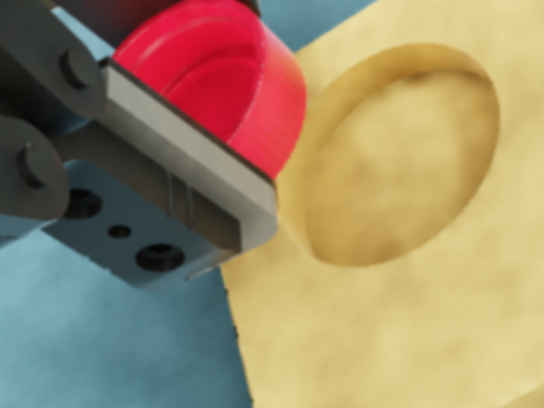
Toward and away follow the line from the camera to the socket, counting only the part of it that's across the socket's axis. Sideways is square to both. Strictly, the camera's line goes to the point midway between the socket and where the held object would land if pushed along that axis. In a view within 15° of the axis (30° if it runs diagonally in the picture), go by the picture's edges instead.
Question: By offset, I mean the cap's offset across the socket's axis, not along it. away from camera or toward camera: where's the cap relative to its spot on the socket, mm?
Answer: away from camera, 19.9 mm

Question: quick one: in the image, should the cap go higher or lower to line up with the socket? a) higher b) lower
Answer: a
